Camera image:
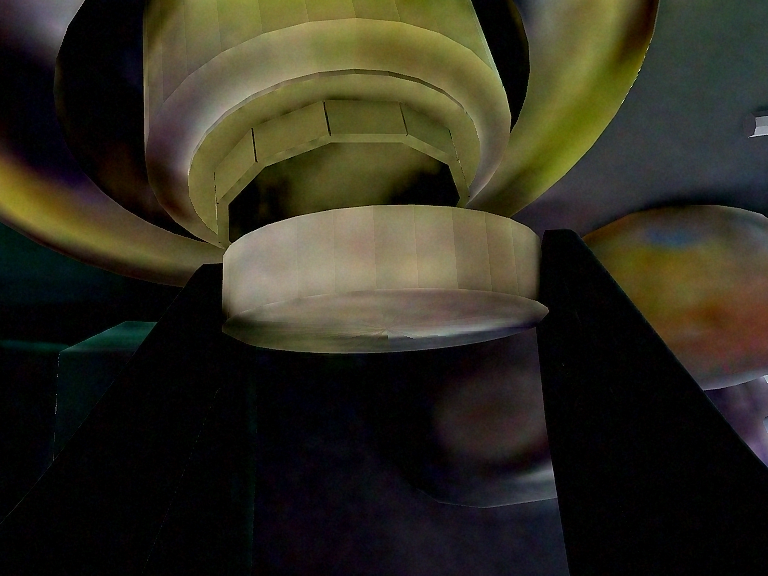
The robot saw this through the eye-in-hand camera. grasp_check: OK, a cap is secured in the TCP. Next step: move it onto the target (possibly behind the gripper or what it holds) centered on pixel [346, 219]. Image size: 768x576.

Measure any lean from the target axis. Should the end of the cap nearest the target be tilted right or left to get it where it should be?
left
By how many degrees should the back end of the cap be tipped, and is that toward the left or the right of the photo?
9°, toward the right.
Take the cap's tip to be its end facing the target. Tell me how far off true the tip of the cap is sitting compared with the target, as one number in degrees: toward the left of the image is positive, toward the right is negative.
-9°
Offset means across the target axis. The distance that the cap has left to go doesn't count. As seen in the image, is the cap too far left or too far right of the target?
Too far right
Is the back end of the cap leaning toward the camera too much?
No
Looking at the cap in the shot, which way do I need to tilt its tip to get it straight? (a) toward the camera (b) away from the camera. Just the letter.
b
